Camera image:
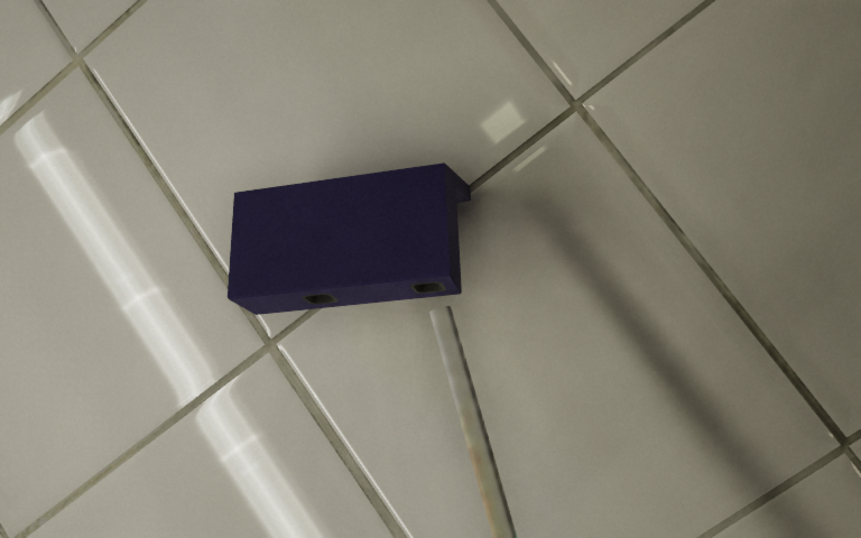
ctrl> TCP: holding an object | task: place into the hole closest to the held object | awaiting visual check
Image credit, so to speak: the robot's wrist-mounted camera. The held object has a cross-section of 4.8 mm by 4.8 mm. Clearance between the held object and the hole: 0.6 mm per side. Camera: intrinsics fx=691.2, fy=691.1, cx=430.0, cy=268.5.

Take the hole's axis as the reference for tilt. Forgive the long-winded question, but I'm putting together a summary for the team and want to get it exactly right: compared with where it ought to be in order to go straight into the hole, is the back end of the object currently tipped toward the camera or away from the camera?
Toward
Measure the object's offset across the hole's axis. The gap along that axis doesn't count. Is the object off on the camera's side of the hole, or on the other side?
the other side
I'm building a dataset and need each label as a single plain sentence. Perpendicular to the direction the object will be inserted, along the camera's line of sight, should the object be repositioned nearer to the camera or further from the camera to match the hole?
It should be repositioned nearer to the camera.
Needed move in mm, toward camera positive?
1.9 mm
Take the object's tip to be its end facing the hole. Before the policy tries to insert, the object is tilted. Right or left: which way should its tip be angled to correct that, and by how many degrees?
Right, 13 degrees
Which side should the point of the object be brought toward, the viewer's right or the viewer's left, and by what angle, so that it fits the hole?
The viewer's right, 13°
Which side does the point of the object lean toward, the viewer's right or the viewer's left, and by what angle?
The viewer's left, 13°
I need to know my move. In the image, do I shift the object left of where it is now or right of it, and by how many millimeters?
Left of it, 2.6 mm
